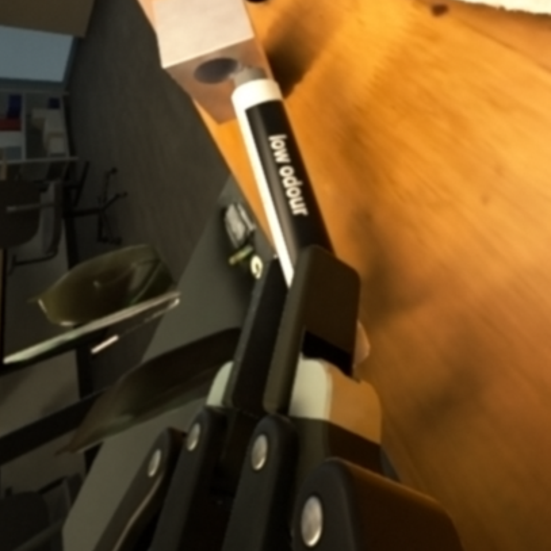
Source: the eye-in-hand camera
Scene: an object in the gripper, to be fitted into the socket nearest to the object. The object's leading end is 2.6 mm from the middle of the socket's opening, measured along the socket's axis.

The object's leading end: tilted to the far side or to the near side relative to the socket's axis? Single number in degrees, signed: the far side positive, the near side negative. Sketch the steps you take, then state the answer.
Leading end at (247, 66)
50 mm back along its center line: (286, 188)
If it were straight, that would be at (283, 186)
The difference has a component of 3.9 px to the far side
At about 0.66 px/mm, that's 3.9 / 0.66 = 5.9 mm
Its back end leans asin(5.9 / 50) = 7° that way, so its leading end points to the near side
Final answer: -7
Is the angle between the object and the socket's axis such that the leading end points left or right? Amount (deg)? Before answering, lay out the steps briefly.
Leading end at (247, 66)
50 mm back along its center line: (286, 188)
If it were straight, that would be at (283, 186)
The difference has a component of 3.4 px right
At about 2.92 px/mm, that's 3.4 / 2.92 = 1.2 mm
Its back end leans asin(1.2 / 50) = 1° that way, so its leading end points left
Final answer: 1° left
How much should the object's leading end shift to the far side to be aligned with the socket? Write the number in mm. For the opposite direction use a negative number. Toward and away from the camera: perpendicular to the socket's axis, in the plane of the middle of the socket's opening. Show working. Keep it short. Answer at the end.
Leading end at (247, 66), socket at (217, 71)
Gap along the axis ≈ 2.6 mm
Pushed straight in, it lands at (245, 61)
Its miss has a component of 3.0 px to the near side
Scale that way ≈ 1.31 px/mm
Offset = 3.0 / 1.31 = 2.3 mm
Final answer: 2.3
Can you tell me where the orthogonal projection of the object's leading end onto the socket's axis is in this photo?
(219, 76)
